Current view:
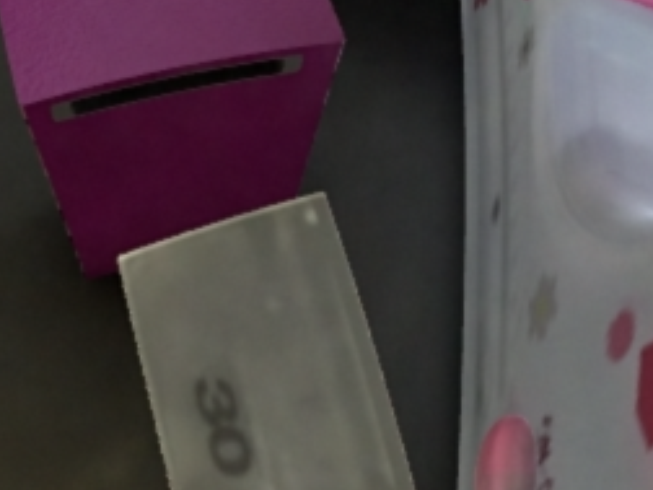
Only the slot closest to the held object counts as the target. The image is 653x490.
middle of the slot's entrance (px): x=178, y=84
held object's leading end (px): x=219, y=223
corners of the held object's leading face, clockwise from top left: x=116, y=255, x=323, y=189, x=325, y=195, x=120, y=260
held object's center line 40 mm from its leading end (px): x=278, y=441
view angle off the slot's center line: 57 deg
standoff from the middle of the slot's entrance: 32 mm
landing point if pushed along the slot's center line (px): x=174, y=73

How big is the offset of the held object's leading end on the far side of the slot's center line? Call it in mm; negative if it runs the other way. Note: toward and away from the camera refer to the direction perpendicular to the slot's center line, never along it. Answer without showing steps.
-4

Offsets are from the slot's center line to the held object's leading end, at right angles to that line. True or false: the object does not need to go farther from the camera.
False

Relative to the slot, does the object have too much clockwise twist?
No.

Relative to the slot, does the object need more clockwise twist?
Yes.

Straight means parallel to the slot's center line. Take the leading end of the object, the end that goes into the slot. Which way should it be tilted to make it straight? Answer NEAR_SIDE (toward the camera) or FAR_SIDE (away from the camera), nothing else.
NEAR_SIDE

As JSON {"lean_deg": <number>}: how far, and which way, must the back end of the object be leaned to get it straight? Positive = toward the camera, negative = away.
{"lean_deg": -7}
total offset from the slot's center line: 4 mm
